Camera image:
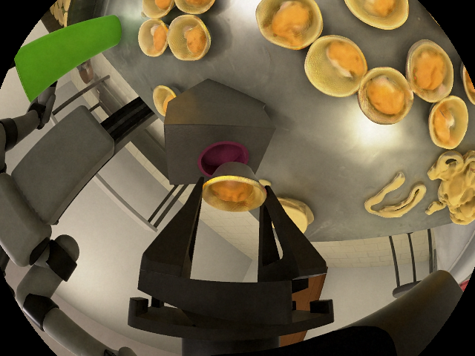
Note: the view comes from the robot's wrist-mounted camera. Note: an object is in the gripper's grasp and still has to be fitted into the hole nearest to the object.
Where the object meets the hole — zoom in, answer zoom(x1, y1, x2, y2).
zoom(140, 90, 280, 230)
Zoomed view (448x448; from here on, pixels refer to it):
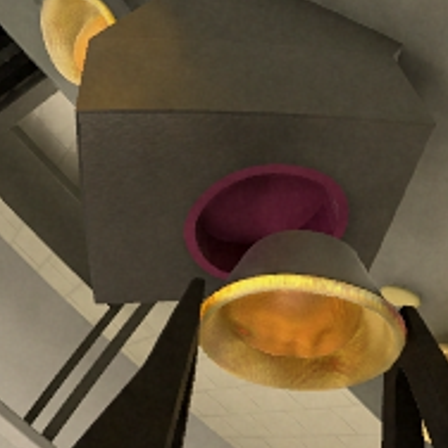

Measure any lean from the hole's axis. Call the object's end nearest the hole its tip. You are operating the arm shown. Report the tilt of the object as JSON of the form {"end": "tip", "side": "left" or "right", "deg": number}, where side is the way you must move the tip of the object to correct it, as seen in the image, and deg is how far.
{"end": "tip", "side": "left", "deg": 13}

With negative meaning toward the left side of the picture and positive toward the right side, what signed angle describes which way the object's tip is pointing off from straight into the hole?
+13°

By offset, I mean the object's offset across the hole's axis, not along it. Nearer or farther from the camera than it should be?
nearer

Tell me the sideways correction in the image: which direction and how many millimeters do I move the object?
Left, 6.7 mm

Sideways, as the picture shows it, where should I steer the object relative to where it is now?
Further left

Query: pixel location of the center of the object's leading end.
(300, 266)

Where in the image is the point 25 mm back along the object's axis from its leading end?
(298, 349)

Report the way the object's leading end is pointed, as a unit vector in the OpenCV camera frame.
[0.01, -0.81, 0.59]

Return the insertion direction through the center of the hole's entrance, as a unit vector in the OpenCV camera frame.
[-0.22, -0.78, 0.58]

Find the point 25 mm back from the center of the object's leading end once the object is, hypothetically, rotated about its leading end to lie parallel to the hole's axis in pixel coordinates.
(322, 347)

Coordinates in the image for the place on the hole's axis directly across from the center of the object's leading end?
(281, 291)

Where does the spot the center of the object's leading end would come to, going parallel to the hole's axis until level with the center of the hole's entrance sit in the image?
(283, 203)

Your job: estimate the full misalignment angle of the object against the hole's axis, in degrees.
13 deg

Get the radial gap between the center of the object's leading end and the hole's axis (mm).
11.2 mm
